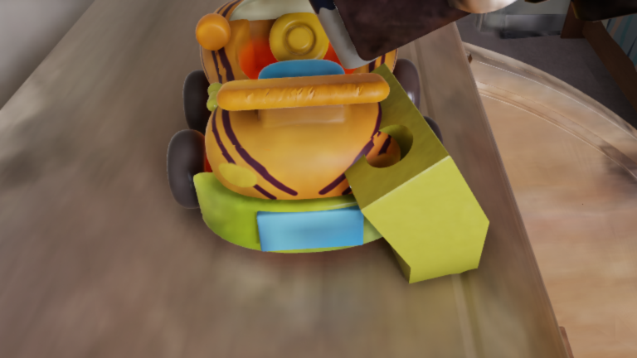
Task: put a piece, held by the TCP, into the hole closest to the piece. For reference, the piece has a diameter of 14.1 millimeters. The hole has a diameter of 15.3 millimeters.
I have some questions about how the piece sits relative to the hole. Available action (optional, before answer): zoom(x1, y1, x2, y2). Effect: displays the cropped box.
zoom(270, 10, 500, 240)
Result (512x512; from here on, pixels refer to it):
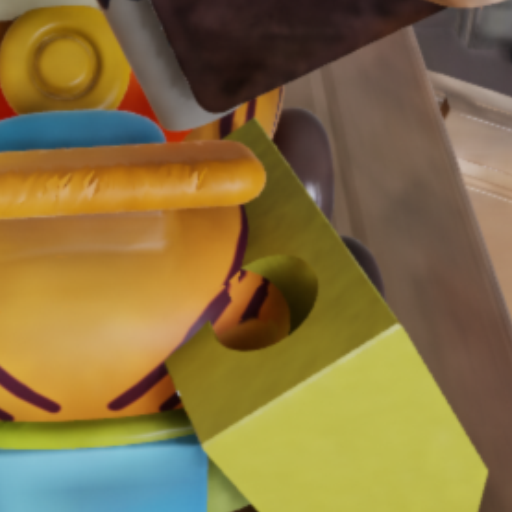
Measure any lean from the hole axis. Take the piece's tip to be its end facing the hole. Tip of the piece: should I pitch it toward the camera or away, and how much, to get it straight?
Away, 16°
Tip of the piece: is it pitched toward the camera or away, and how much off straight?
Toward, 16°
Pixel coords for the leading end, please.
[219, 109]
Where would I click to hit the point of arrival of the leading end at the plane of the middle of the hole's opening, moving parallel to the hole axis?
[299, 233]
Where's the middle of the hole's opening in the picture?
[262, 302]
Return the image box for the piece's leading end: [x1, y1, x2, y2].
[166, 77, 274, 141]
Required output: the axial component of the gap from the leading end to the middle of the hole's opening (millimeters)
23.6 mm
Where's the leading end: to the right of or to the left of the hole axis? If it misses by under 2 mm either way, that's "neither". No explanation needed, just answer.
Right
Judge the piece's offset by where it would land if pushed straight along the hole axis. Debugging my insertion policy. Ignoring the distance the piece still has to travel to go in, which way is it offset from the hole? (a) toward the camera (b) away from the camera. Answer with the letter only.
b
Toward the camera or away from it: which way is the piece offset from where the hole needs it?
Away
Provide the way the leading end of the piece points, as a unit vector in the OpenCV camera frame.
[0.46, 0.76, 0.45]
